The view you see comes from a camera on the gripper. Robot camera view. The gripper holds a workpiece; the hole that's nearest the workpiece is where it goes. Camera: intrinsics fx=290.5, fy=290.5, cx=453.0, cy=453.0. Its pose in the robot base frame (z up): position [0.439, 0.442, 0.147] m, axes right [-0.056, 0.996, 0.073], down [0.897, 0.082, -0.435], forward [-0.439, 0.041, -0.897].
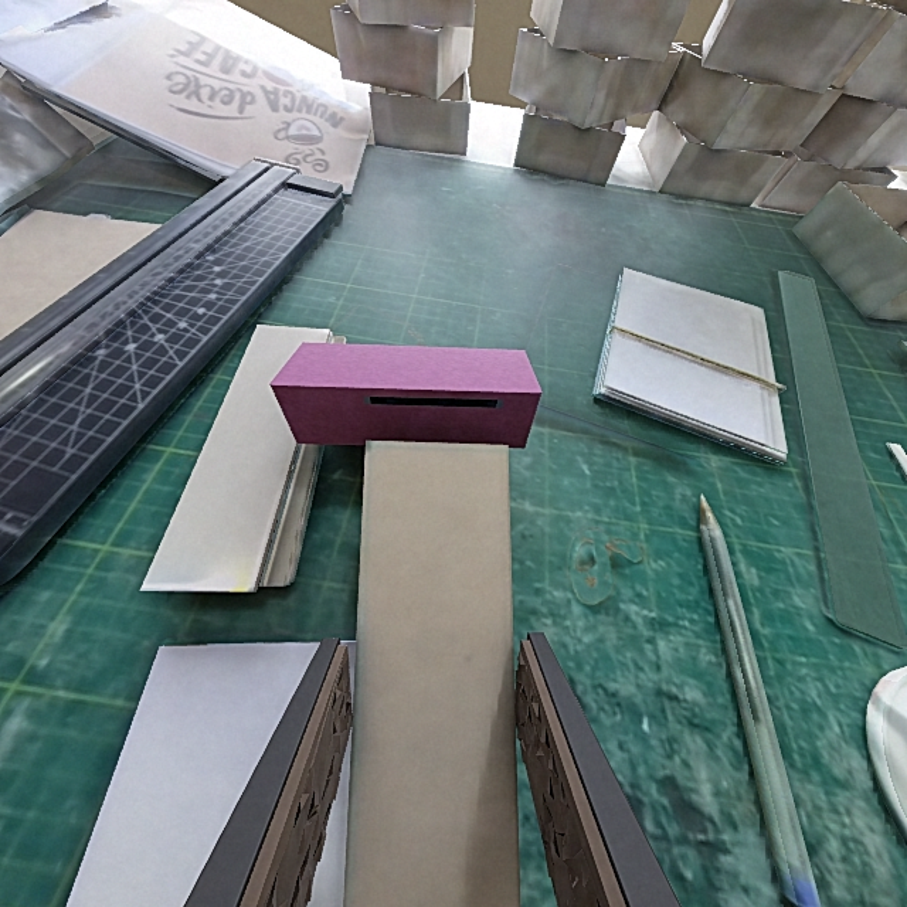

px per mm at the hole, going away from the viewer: 2.4
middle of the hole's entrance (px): [434, 402]
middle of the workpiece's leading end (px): [437, 441]

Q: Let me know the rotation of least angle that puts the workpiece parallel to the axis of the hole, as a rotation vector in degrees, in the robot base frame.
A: [2, -34, -2]
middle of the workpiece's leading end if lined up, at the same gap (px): [432, 437]

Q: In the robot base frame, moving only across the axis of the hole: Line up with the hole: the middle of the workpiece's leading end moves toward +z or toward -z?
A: +z
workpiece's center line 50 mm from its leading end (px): [436, 621]
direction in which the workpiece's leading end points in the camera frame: [0.00, -0.98, 0.18]

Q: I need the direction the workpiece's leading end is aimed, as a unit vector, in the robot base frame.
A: [-0.96, -0.08, 0.26]

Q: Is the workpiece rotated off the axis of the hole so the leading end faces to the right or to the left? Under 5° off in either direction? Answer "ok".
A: ok

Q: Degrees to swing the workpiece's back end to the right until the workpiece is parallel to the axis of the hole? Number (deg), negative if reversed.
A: -2

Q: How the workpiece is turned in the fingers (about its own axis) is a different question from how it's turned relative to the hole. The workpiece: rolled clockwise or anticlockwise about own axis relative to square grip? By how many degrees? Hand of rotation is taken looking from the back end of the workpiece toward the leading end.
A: anticlockwise, 1°
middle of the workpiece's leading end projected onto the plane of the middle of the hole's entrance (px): [438, 406]

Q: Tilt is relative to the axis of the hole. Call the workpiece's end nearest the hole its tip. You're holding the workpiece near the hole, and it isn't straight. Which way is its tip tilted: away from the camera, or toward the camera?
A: toward

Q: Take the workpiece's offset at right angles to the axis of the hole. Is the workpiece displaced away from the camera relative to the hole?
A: Yes

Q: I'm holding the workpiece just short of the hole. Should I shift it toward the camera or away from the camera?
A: I should shift it toward the camera.
